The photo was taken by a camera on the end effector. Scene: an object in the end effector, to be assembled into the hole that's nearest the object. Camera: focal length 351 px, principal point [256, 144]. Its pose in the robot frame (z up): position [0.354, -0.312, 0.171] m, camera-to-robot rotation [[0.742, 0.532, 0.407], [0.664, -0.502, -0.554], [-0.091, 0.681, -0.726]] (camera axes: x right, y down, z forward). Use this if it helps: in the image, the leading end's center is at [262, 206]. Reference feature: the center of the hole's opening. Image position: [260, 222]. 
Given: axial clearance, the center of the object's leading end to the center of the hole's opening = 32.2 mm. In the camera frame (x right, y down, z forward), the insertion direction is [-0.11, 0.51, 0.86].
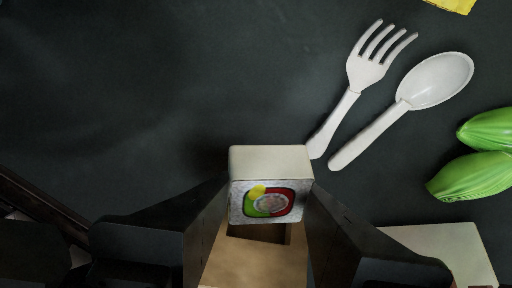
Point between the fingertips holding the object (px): [271, 182]
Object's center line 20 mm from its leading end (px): [266, 183]
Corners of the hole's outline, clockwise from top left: [231, 199], [292, 209], [290, 246], [225, 236]
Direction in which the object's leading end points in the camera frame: [-0.07, 0.69, 0.72]
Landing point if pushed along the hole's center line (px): [256, 225]
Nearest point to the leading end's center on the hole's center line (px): [267, 203]
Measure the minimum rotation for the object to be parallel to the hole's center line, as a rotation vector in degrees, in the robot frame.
[10, 8, -3]
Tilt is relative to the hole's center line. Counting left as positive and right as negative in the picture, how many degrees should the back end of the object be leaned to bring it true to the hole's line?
-6°
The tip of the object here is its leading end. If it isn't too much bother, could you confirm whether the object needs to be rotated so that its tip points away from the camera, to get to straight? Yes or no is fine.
Yes
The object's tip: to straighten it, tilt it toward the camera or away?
Away, by 12°.
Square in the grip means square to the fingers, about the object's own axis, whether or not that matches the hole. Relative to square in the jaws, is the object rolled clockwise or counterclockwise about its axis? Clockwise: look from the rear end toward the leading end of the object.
Counterclockwise
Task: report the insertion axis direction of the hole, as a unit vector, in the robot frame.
[0.54, -0.80, -0.27]
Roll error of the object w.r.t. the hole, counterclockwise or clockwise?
Counterclockwise
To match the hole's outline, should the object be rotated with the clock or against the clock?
with
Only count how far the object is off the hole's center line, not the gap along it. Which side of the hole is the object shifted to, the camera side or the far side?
The camera side, 2.6 mm.
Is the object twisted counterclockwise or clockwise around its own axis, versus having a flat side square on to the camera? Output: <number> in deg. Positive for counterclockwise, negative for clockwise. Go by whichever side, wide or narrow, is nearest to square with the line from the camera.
13
